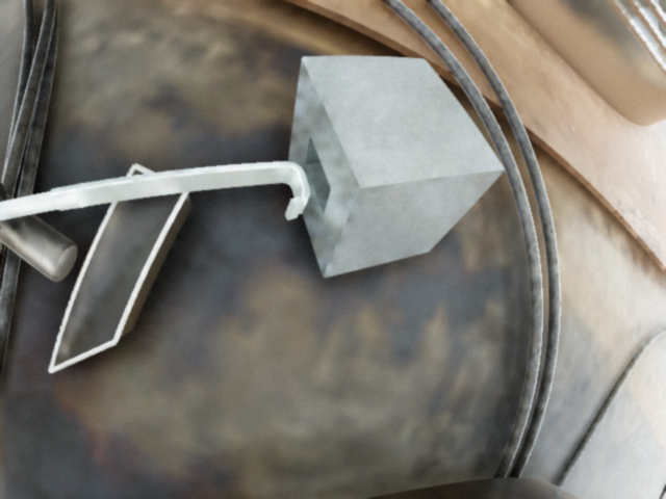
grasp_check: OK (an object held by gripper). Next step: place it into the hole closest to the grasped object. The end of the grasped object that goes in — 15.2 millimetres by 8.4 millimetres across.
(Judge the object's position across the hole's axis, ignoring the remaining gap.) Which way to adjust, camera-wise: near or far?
Near.
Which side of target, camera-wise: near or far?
Far.
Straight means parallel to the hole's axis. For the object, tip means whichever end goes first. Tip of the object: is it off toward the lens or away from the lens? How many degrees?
Away from the lens, 7°
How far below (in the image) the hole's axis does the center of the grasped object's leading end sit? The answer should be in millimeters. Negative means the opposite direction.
3.4
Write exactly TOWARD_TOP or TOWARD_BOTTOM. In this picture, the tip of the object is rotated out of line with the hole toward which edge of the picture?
TOWARD_BOTTOM
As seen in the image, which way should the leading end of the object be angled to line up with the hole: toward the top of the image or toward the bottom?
top
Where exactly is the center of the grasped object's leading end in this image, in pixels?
x=304, y=188
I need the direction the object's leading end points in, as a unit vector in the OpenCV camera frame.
[0.90, -0.14, 0.41]
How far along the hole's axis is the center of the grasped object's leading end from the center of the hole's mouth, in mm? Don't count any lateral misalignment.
2.7 mm
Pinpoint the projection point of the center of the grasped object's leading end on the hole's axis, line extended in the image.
x=307, y=176
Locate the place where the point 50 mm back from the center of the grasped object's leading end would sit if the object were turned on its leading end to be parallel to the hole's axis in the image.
x=131, y=223
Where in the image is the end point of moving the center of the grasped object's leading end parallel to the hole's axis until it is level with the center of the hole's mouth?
x=313, y=187
